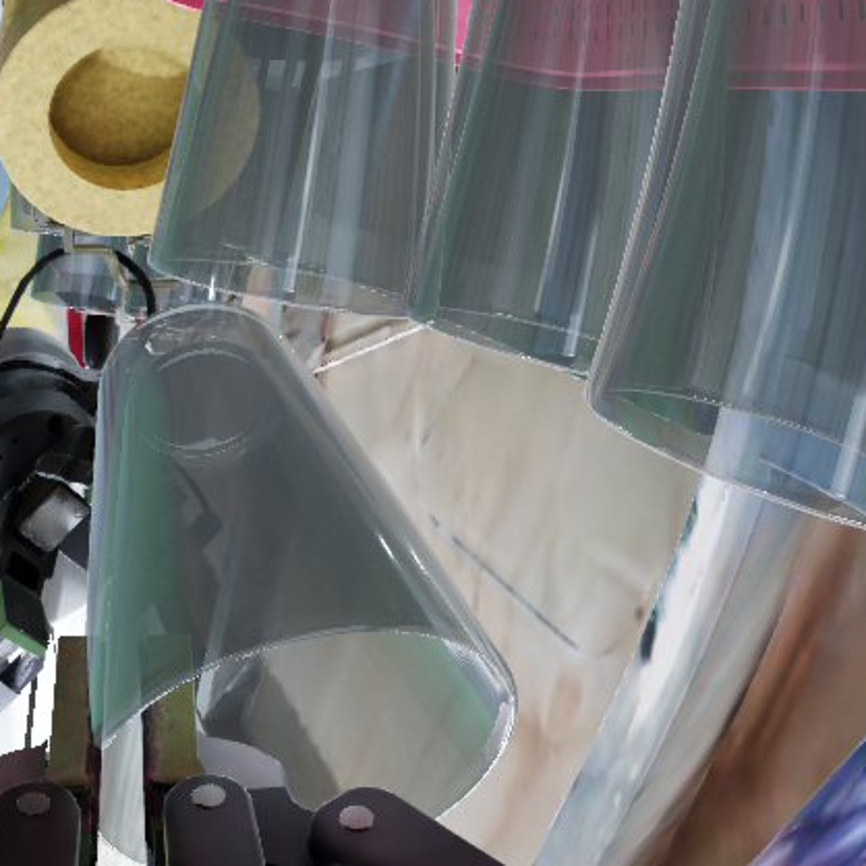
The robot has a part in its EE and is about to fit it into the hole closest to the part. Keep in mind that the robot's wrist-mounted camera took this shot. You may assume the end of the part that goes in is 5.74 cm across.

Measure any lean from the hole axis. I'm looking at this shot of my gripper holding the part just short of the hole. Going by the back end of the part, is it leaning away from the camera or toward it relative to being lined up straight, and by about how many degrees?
Toward the camera, 7°
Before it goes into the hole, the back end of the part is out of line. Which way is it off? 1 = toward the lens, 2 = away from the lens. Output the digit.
1
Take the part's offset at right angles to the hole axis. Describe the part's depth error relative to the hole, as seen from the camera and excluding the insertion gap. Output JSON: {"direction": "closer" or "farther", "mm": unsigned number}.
{"direction": "farther", "mm": 29.9}
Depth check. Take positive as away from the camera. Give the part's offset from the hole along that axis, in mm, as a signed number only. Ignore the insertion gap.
+29.9
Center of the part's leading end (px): (199, 388)
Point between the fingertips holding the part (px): (123, 689)
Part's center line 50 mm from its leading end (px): (233, 508)
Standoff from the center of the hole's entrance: 121.9 mm
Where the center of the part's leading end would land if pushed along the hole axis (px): (141, 191)
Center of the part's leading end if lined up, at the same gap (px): (185, 294)
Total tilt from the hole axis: 7°
